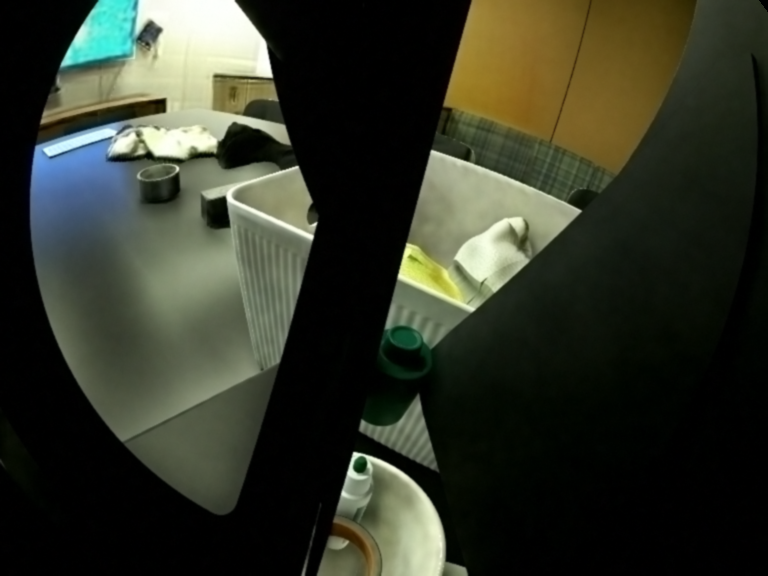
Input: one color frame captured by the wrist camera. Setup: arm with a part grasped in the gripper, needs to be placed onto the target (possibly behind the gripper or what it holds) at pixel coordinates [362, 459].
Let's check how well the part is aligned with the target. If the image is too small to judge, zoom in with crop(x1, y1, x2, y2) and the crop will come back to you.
crop(300, 330, 460, 490)
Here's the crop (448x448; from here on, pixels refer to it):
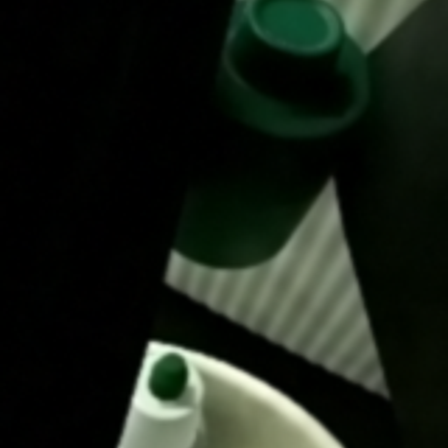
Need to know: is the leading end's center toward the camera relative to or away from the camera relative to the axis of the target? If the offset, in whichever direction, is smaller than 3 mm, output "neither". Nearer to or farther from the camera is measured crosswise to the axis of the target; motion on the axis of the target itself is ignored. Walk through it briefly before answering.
Leading end at [220, 209], target at [173, 363]
Gap along the axis ≈ 30.1 mm
Pushed straight on, it lands at [177, 323]
Its miss has a component of 38.7 px away from the camera
Scale that way ≈ 6.4 px/mm
Offset = 38.7 / 6.4 = 6.0 mm
So: away
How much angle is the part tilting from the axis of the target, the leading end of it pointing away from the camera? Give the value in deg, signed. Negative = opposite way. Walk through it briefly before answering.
If it were straight, the part would be seen about 35° from end-on
It's seen about 38° from end-on
Its top leans 38 - 35 = 3° away from the camera, so its leading end points toward the camera
So: -3
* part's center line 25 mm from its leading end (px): [279, 53]
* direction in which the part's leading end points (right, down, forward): [-0.23, 0.82, 0.53]
